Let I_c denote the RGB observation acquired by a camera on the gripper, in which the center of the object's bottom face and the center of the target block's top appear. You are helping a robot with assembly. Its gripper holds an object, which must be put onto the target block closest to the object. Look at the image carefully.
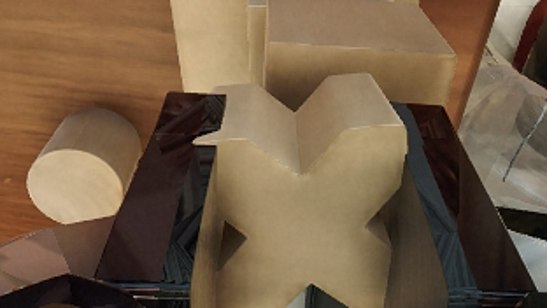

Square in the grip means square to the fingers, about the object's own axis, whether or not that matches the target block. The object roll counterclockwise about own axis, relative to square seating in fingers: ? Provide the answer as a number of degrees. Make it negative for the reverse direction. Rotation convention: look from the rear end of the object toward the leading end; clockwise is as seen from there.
8.7

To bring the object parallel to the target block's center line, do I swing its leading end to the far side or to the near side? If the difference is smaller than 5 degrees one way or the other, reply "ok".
Near side

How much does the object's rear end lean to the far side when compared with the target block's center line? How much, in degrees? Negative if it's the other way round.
-9.1

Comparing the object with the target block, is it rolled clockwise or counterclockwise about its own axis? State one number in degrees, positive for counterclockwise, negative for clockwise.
9.3

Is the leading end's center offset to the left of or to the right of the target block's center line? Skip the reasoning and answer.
Left

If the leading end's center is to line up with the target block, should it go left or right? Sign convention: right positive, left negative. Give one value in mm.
9

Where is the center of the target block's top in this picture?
[352, 134]

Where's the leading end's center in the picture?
[298, 155]

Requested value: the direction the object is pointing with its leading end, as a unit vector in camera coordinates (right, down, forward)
[-0.06, -0.38, 0.92]

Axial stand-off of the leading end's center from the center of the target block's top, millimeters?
5 mm

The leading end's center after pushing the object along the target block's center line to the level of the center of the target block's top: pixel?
[297, 138]
